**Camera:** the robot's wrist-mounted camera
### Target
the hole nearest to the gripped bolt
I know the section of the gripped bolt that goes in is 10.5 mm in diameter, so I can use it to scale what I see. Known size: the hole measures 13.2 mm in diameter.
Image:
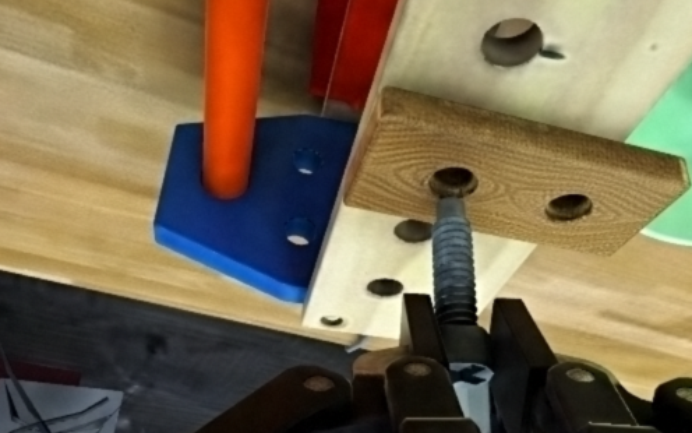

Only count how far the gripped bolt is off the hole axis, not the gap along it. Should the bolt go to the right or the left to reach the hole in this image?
The right

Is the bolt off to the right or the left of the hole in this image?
The left

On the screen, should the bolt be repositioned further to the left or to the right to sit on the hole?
It should be repositioned further to the right.

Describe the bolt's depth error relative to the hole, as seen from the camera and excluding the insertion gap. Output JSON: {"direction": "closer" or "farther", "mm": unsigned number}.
{"direction": "farther", "mm": 7}
